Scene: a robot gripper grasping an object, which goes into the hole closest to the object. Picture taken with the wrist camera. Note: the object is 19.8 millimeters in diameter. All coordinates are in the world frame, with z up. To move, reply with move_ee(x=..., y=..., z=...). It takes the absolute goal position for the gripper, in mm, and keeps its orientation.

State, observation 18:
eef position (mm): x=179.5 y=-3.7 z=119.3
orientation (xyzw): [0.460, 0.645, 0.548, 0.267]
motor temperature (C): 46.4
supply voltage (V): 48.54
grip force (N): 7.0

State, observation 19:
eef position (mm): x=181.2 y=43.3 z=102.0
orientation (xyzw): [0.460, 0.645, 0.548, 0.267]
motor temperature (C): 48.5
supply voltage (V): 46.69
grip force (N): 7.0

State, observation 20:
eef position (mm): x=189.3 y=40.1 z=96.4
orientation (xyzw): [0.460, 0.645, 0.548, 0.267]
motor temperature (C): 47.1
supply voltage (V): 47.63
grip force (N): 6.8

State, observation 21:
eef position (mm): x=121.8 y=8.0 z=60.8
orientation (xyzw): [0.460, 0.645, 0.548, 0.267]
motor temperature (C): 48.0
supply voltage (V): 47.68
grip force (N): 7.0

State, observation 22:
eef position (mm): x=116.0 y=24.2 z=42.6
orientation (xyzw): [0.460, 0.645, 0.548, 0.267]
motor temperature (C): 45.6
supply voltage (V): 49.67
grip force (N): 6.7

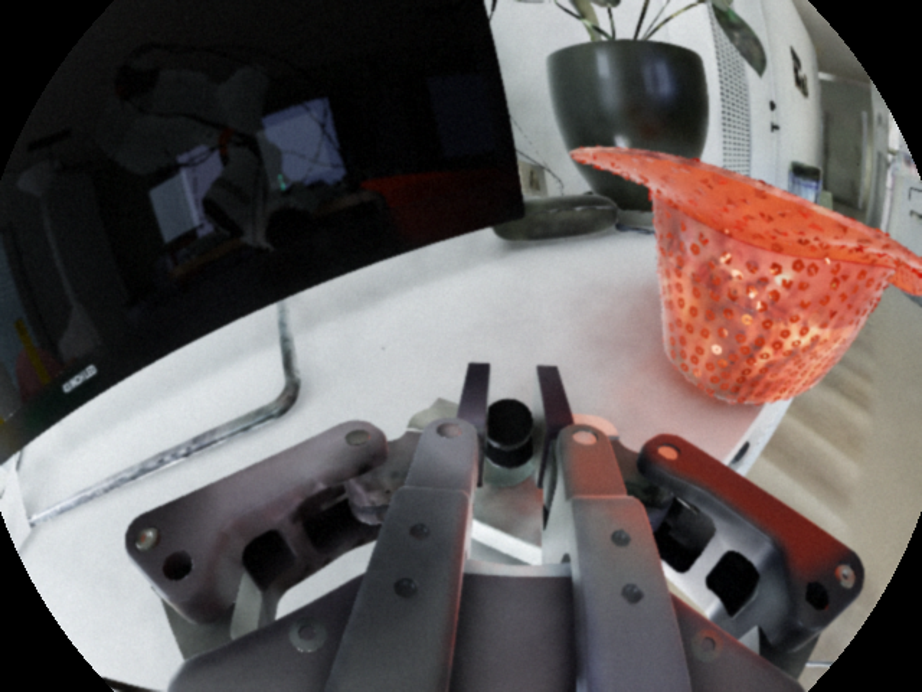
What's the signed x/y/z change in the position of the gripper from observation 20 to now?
x=-73.3 y=-15.9 z=-53.8

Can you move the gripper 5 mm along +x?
move_ee(x=121.0, y=24.2, z=42.6)
